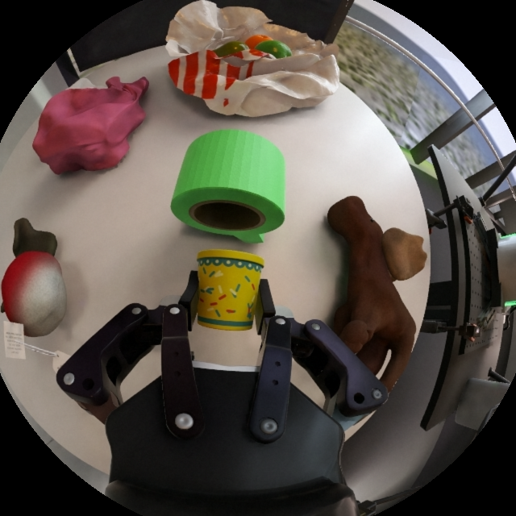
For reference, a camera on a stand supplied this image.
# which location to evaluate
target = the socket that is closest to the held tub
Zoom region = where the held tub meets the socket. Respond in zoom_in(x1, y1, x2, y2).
zoom_in(140, 190, 340, 390)
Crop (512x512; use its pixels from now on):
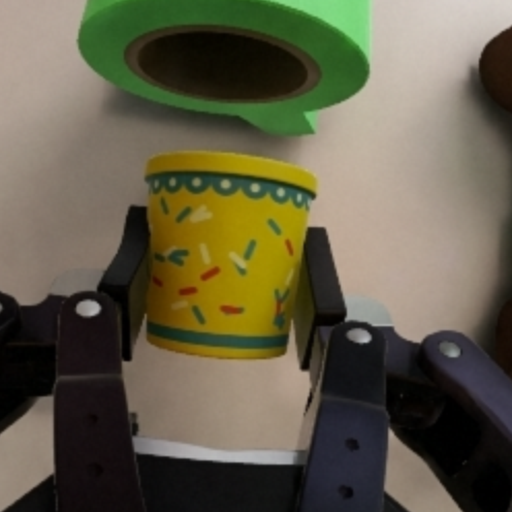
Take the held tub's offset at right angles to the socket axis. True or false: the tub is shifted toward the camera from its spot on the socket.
False
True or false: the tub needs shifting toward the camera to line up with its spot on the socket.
True
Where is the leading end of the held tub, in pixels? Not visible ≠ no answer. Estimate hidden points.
(231, 173)
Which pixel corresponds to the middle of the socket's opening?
(221, 70)
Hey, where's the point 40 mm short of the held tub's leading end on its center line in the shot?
(217, 321)
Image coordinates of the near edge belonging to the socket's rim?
(224, 32)
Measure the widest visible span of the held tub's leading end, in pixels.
172 px
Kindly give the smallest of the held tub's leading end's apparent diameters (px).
35 px
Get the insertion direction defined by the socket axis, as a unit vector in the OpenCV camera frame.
[0.07, -0.98, 0.20]
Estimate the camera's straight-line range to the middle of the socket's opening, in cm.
14.2 cm
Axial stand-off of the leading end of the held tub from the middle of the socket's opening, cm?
2.83 cm
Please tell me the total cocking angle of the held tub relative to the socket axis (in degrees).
1°
